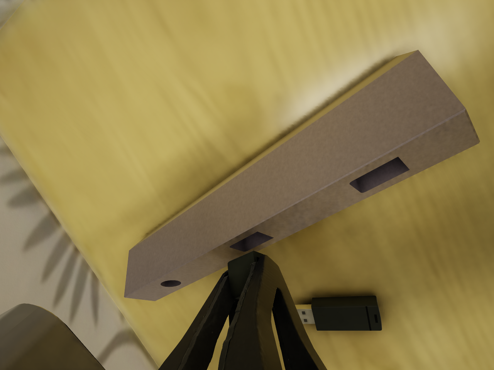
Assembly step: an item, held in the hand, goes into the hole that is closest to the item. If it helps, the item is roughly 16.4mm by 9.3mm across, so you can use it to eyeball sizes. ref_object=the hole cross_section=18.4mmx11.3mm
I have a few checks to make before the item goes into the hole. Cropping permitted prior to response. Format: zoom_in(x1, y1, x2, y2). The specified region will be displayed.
zoom_in(190, 220, 290, 320)
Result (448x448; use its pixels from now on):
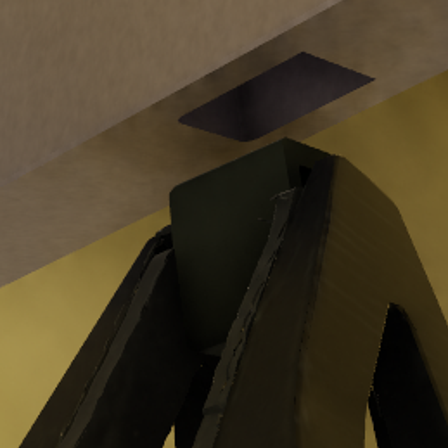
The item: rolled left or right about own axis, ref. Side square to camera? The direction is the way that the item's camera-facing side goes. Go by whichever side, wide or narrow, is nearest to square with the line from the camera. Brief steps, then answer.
Across its leading end, its midline runs from (191, 195) to (307, 145)
Square to the camera, that would run from (173, 182) to (322, 159)
So it's rolled about 35° left
Final answer: left
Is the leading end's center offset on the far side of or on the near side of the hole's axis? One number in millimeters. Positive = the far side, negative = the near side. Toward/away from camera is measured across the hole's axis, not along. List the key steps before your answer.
Leading end at (248, 171), hole at (273, 100)
Gap along the axis ≈ 3.3 mm
Pushed straight in, it lands at (244, 142)
Its miss has a component of 37.6 px to the far side
Scale that way ≈ 3.84 px/mm
Offset = 37.6 / 3.84 = 9.8 mm
Final answer: 9.8
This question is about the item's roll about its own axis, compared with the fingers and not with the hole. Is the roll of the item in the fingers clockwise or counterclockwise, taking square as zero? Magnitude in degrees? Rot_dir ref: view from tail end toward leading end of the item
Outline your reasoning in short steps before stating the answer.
Across its leading end, its midline runs from (191, 195) to (307, 145)
Square in the fingers, that would run from (190, 195) to (308, 145)
So it's rolled about 1° counterclockwise
Final answer: counterclockwise, 1 deg
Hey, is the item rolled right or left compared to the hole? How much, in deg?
right, 5 deg
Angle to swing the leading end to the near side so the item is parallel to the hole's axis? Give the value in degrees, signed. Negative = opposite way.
-1
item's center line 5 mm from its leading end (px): (254, 216)
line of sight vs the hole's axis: 66 deg
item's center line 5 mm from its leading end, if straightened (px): (253, 216)
